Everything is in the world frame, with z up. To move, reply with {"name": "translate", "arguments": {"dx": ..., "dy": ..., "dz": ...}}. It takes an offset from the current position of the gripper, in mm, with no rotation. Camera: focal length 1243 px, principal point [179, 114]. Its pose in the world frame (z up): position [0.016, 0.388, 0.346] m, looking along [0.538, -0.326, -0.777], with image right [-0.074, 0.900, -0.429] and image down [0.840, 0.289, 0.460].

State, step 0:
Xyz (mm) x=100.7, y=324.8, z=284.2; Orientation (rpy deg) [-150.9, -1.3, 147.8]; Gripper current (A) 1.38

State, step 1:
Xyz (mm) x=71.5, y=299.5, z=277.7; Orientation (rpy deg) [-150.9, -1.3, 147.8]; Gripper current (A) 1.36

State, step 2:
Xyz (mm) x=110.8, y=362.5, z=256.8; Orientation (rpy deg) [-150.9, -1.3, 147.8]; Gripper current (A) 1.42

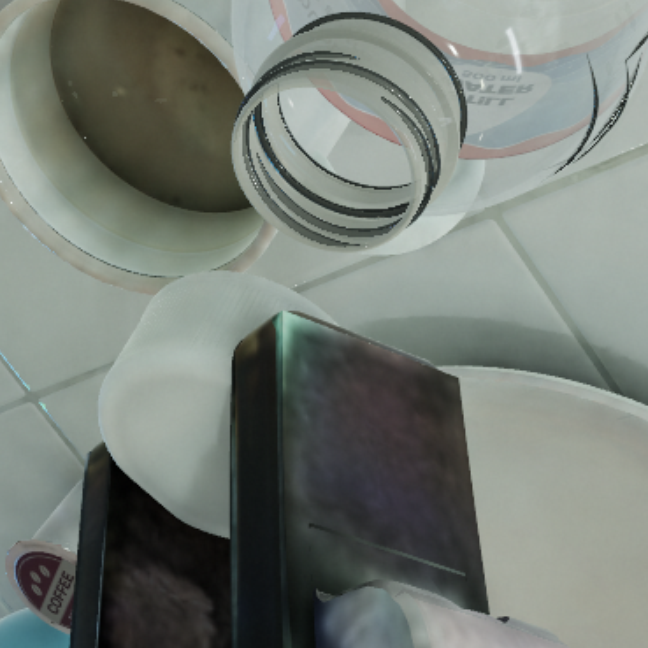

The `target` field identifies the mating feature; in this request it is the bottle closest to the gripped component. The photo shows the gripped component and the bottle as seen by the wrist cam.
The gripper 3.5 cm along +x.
{"name": "translate", "arguments": {"dx": 35.0, "dy": 0.0, "dz": 0.0}}
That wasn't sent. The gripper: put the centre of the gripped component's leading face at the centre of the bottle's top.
{"name": "translate", "arguments": {"dx": -8.7, "dy": -3.0, "dz": -26.1}}
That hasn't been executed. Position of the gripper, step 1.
x=71.5, y=299.5, z=277.7
